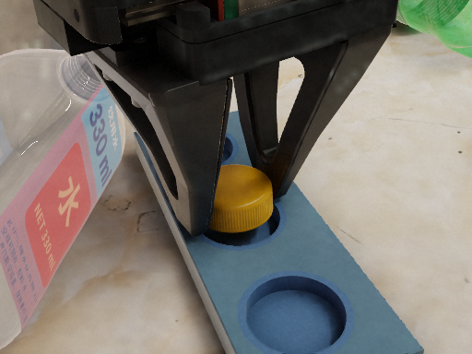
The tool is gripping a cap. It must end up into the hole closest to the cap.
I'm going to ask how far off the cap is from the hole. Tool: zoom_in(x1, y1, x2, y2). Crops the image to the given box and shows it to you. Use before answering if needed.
zoom_in(160, 140, 330, 310)
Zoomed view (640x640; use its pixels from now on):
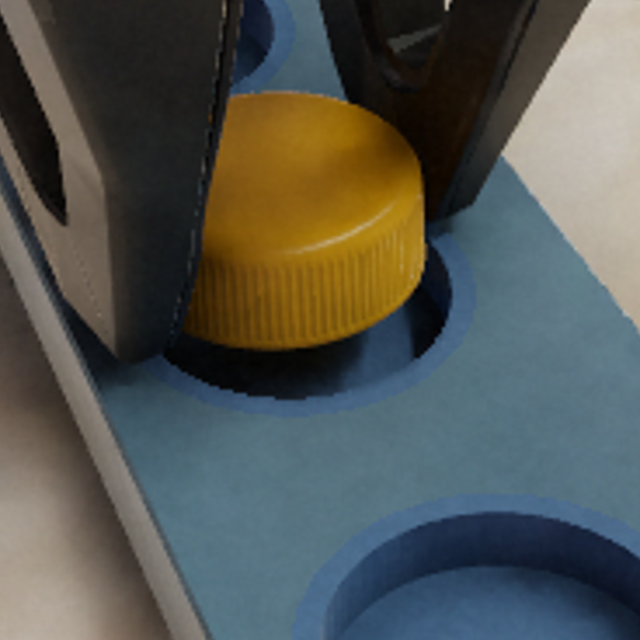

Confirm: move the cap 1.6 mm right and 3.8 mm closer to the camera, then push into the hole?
No. Swing the cap's top 3° closer to the camera, pivoting on its leading end. Then make that move, and guide it straight in.

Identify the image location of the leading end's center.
(276, 256)

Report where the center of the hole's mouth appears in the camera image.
(292, 289)

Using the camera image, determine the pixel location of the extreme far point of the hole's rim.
(290, 192)

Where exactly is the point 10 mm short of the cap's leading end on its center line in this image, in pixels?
(272, 174)

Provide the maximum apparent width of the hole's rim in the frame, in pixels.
316 px

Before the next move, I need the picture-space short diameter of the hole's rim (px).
205 px

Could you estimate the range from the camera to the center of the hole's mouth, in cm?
22.4 cm

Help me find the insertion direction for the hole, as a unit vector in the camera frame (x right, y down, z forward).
[0.02, 0.80, 0.59]

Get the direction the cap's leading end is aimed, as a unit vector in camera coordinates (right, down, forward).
[0.03, 0.83, 0.56]

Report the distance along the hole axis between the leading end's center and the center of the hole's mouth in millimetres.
1.2 mm

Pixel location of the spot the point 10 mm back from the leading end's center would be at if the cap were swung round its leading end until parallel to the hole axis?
(274, 177)

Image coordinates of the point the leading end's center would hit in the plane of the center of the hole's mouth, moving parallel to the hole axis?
(276, 265)
